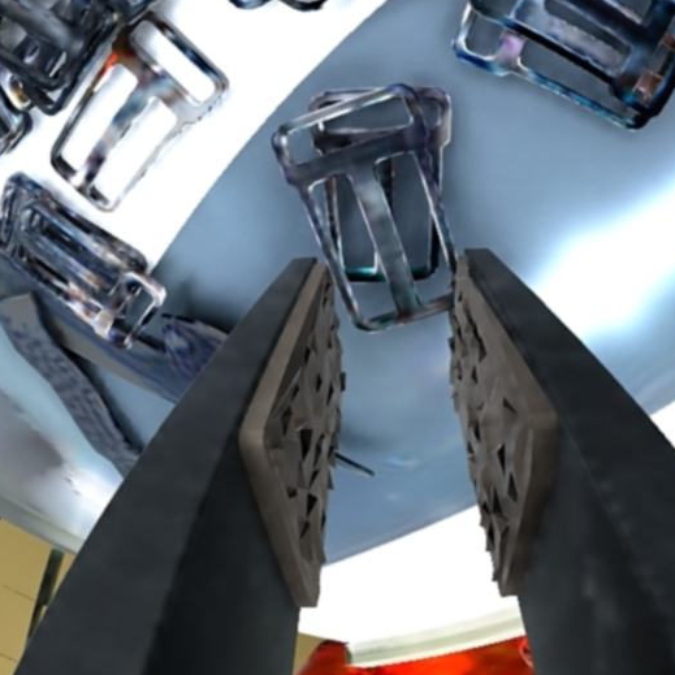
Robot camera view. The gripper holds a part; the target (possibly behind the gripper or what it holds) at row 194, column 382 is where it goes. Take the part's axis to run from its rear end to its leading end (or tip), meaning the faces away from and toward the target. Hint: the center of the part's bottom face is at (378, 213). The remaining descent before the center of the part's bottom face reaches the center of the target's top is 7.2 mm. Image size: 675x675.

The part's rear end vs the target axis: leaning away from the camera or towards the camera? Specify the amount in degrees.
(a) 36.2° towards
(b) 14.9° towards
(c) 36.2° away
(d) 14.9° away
b
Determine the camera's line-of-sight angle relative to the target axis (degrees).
22.9°
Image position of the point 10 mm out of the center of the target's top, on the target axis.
(382, 220)
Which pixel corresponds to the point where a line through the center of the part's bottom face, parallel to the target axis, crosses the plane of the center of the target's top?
(378, 195)
